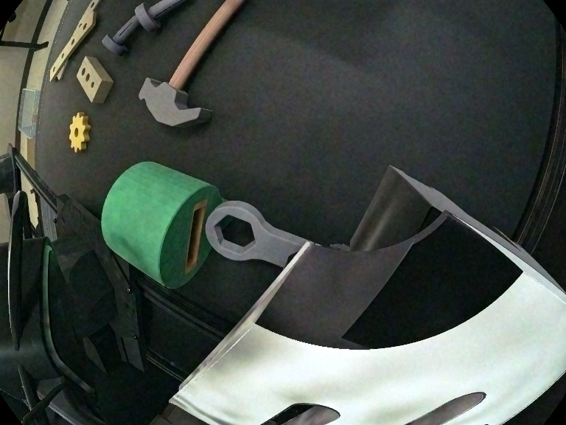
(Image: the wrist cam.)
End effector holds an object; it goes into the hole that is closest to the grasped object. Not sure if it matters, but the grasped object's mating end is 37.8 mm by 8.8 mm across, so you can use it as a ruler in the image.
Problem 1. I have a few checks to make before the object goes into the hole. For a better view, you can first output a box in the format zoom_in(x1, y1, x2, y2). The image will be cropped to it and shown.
zoom_in(160, 120, 320, 280)
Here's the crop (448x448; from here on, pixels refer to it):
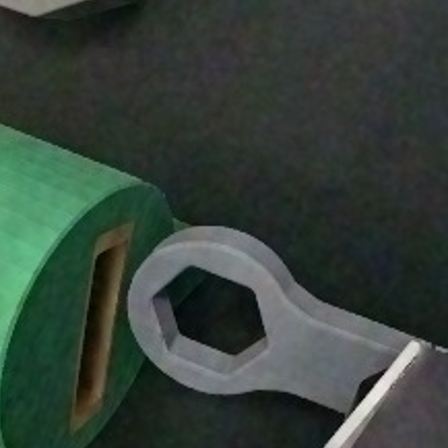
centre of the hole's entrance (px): [98, 333]
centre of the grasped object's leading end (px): [135, 283]
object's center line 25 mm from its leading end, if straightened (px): [235, 328]
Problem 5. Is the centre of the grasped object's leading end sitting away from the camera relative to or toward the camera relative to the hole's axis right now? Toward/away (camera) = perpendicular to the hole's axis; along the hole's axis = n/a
away
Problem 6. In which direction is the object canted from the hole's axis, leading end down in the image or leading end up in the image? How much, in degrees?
3° down
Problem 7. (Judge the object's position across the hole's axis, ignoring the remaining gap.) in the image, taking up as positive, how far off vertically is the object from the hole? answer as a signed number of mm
+13.1 mm
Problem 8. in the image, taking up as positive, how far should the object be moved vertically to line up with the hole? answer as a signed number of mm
-13.1 mm
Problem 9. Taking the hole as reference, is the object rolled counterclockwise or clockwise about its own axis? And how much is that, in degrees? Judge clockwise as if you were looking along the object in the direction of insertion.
7° counterclockwise
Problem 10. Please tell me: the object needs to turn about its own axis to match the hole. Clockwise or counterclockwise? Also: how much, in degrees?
7° clockwise
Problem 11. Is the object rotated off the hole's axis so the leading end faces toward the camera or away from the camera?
toward
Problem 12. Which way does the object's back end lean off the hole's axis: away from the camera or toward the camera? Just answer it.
away
